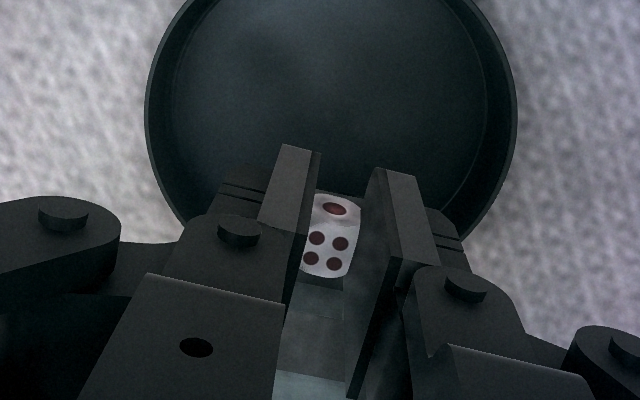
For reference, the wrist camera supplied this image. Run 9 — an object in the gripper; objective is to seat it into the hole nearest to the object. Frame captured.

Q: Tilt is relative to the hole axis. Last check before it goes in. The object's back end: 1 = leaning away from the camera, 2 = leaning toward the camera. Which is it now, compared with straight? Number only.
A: 1
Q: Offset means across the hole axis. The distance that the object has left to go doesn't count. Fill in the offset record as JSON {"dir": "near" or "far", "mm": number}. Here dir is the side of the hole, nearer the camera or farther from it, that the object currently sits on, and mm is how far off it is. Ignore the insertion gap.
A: {"dir": "far", "mm": 3.4}
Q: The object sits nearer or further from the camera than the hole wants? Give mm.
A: Further, 3.4 mm.
